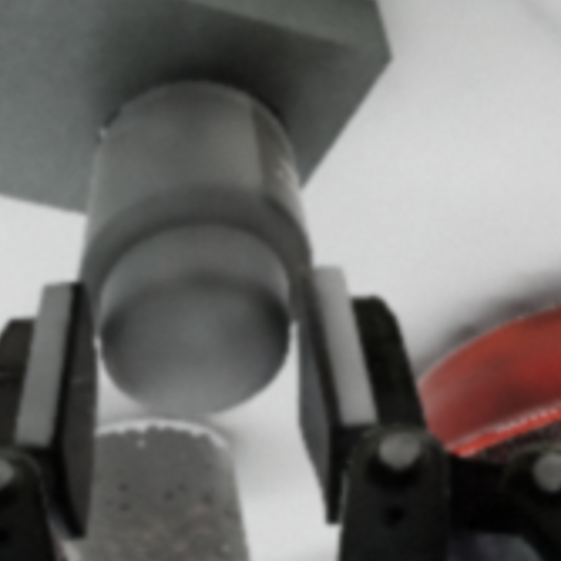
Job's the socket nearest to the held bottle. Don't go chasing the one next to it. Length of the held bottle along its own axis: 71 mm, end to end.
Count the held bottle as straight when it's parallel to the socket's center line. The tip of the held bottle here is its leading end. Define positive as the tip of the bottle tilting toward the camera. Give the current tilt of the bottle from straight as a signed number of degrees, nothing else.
-24
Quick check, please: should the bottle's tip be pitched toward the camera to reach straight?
Yes
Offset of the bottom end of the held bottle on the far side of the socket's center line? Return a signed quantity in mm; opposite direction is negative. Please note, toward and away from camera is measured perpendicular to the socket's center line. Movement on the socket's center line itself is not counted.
-3.3
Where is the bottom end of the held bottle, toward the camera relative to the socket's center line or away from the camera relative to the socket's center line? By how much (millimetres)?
toward, 3.3 mm
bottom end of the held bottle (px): [193, 165]
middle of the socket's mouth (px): [194, 149]
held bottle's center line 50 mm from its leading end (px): [194, 278]
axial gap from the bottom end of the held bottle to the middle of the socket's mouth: 7.9 mm
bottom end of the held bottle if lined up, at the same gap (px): [195, 174]
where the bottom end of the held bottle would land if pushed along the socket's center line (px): [191, 139]
